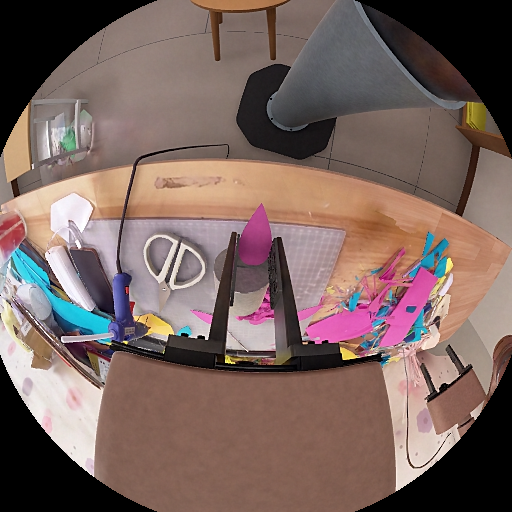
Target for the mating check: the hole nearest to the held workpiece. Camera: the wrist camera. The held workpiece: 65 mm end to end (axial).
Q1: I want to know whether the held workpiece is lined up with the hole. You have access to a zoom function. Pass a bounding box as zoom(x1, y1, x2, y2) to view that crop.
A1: zoom(200, 180, 310, 290)
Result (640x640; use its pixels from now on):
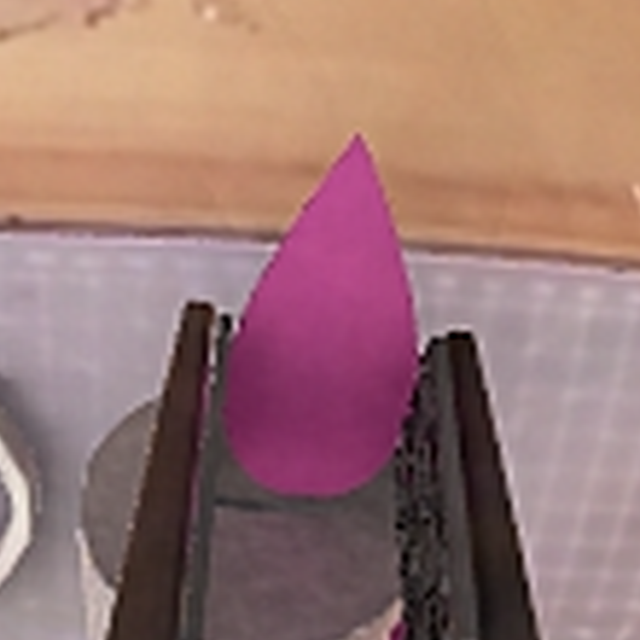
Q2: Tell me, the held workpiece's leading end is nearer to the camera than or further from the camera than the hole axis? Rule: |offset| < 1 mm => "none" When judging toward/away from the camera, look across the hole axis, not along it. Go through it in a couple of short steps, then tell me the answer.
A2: Leading end at (303, 493), hole at (252, 504)
Gap along the axis ≈ 2.6 mm
Pushed straight in, it lands at (301, 503)
Its miss has a component of 9.8 px further from the camera
Scale that way ≈ 5.23 px/mm
Offset = 9.8 / 5.23 = 1.9 mm
Answer: Further
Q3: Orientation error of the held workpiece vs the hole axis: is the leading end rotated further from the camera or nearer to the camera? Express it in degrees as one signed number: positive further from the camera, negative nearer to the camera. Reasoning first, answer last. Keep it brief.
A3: If it were straight, the held workpiece would be seen about 37° from end-on
It's seen about 39° from end-on
Its rear end leans 39 - 37 = 2° further from the camera, so its leading end points nearer to the camera
Answer: -2
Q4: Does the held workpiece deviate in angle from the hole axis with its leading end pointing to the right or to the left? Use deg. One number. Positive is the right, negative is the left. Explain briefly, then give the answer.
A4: Leading end at (303, 493)
50 mm back along its center line: (344, 236)
If it were straight, that would be at (351, 245)
The difference has a component of 8.7 px to the left
At about 8.35 px/mm, that's 8.7 / 8.35 = 1.0 mm
Its rear end leans asin(1.0 / 50) = 1° that way, so its leading end points to the right
Answer: 1
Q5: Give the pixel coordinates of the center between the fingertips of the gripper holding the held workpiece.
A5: (319, 387)
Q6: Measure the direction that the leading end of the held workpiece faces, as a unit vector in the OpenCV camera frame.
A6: [-0.11, 0.65, 0.75]
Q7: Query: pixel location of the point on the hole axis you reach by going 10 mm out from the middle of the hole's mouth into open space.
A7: (257, 465)
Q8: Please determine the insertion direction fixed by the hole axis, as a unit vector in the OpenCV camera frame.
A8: [-0.13, 0.63, 0.77]
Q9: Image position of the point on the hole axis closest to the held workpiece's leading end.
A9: (253, 495)
